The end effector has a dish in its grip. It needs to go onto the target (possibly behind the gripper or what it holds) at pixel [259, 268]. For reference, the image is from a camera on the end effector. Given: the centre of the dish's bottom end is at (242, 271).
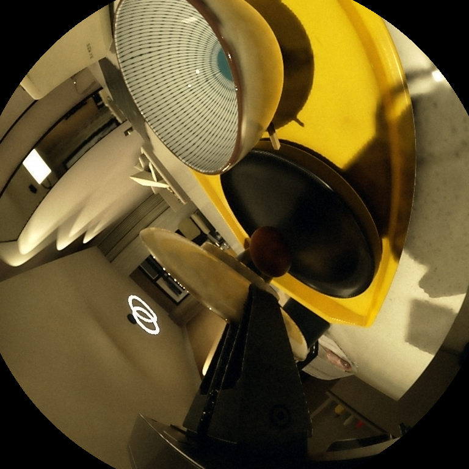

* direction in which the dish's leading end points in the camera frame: [0.61, -0.75, 0.25]
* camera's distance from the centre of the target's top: 18.8 cm
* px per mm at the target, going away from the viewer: 0.2
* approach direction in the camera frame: [0.71, -0.66, 0.23]
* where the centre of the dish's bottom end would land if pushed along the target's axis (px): (254, 259)
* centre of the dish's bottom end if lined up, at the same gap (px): (247, 279)
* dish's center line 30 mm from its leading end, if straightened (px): (219, 294)
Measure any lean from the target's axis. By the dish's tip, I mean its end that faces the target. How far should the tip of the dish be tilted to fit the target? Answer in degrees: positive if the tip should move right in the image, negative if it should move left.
+8°
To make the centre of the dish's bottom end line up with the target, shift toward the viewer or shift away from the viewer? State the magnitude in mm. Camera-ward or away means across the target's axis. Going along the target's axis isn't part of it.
Can't tell exactly from this view: probably between 4.0 mm toward and 18.0 mm away. I'd look again from closer, or from another side.
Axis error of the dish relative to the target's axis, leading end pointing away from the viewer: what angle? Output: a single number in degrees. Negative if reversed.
0
